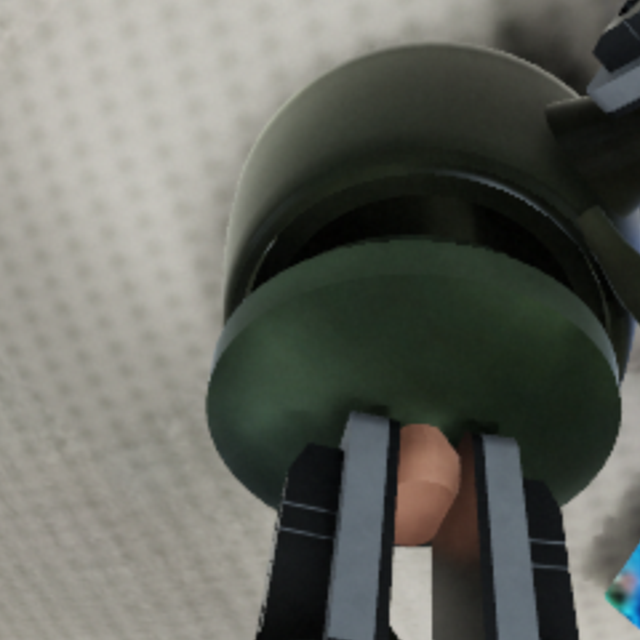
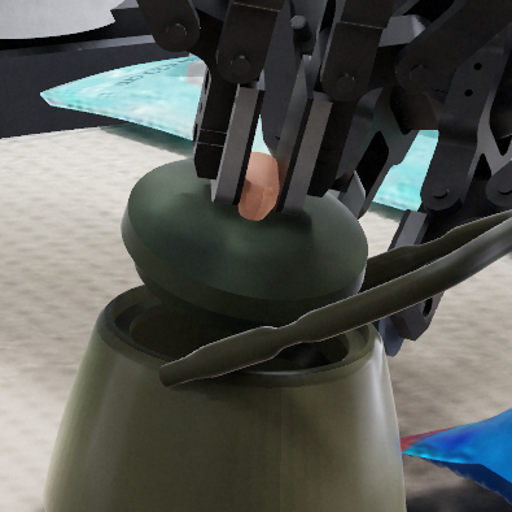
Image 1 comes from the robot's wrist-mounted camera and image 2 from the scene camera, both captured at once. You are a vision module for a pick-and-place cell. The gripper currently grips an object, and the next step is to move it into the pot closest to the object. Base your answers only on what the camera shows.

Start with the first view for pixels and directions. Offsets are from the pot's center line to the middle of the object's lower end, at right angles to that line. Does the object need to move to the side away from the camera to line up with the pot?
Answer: Yes
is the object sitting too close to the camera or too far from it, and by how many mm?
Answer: too close to the camera, 4.1 mm
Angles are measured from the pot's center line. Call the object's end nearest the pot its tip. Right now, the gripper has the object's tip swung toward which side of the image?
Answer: Left
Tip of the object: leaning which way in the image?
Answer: Left
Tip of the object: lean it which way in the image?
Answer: Right
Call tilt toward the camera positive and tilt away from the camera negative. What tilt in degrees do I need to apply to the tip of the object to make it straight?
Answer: -16°
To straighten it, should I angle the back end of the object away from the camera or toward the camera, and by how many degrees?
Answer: Toward the camera, 16 degrees
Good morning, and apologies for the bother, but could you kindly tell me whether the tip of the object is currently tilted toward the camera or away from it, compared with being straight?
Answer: Toward
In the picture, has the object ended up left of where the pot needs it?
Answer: Yes
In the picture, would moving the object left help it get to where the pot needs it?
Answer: No
